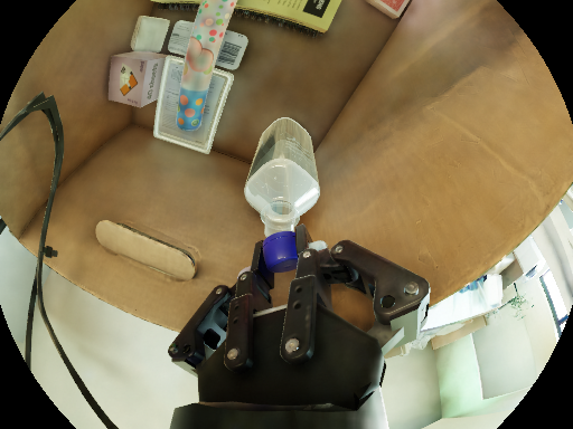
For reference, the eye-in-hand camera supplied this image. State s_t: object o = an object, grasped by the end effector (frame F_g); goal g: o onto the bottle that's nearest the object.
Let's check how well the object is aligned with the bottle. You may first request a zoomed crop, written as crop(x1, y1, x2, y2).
crop(220, 160, 340, 280)
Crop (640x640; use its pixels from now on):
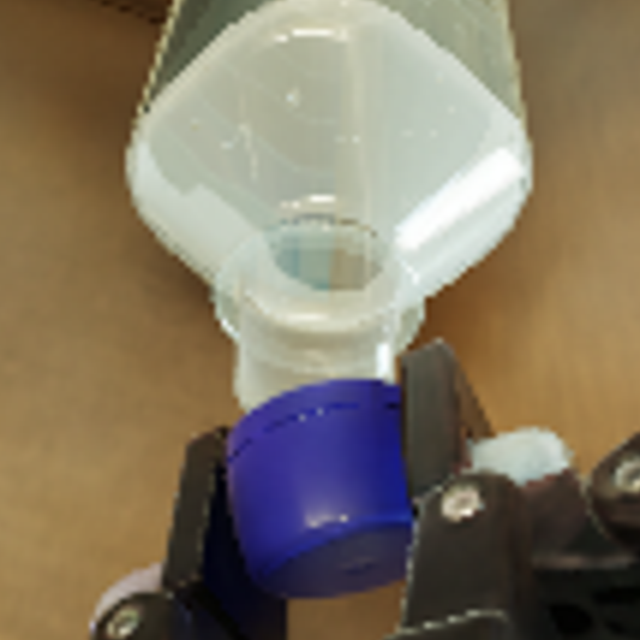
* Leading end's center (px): (323, 426)
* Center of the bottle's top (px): (313, 392)
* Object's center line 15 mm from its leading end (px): (346, 521)
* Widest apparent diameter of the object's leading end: 201 px
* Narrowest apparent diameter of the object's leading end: 87 px
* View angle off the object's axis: 64°
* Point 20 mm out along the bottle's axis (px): (306, 505)
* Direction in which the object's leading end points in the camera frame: [-0.23, -0.81, 0.53]
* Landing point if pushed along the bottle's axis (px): (324, 393)

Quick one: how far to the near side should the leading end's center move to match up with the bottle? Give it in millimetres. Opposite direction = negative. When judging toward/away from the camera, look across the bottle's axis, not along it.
0.0

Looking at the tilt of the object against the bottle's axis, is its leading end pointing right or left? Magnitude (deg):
15° left

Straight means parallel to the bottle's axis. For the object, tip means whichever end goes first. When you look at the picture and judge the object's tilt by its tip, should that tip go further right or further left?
The tip should go further right.

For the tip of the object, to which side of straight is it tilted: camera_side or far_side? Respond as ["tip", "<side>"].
["tip", "camera_side"]

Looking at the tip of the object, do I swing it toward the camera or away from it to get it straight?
Away
